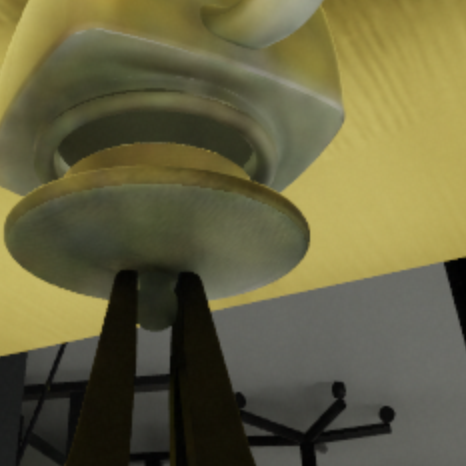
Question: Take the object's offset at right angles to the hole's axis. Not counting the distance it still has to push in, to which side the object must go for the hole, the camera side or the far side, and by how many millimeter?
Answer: To the far side, 2 mm.
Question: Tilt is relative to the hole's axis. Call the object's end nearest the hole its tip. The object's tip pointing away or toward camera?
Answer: toward
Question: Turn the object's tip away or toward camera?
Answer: away
